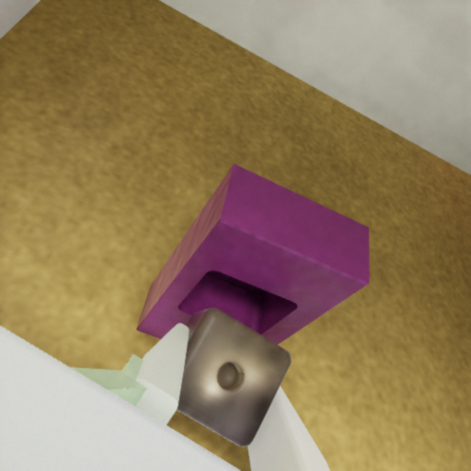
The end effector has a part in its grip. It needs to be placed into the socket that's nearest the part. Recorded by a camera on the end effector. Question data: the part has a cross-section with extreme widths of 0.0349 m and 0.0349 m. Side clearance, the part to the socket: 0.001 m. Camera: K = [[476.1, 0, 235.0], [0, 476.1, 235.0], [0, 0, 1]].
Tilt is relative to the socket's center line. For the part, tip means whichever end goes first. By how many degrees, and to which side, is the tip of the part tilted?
18° to the right
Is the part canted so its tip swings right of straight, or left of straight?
Right
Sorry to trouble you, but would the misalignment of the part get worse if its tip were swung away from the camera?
No
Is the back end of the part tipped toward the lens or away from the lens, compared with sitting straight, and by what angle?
Away from the lens, 18°
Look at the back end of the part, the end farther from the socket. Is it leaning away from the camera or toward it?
Away
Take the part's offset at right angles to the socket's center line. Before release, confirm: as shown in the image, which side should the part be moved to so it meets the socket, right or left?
Left
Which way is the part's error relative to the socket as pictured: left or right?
Right
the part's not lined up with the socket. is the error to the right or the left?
to the right
